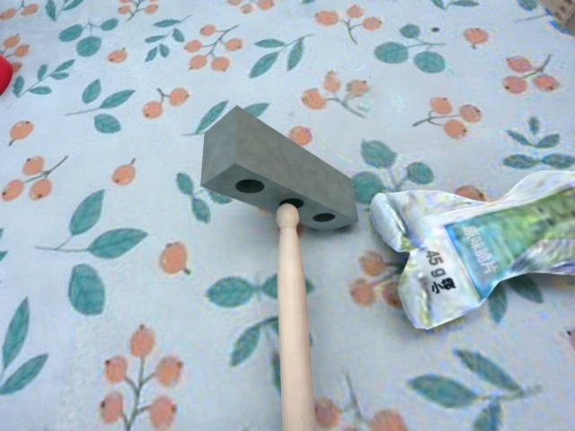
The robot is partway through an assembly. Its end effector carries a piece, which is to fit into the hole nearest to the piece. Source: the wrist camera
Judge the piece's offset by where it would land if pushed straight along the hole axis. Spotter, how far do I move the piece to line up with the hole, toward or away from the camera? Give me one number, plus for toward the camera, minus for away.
-6.3 mm
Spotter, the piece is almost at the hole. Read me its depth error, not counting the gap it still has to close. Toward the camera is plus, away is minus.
+6.3 mm
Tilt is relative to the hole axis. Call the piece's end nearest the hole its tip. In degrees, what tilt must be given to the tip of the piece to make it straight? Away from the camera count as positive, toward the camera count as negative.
+6°
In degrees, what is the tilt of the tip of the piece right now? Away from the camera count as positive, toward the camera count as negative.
-6°
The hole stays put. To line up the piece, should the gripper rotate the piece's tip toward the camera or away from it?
Rotate the tip 6° away from the camera.
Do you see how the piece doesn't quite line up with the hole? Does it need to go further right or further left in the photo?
It needs to go further right.
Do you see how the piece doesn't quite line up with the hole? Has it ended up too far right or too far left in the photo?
It's ended up too far left.
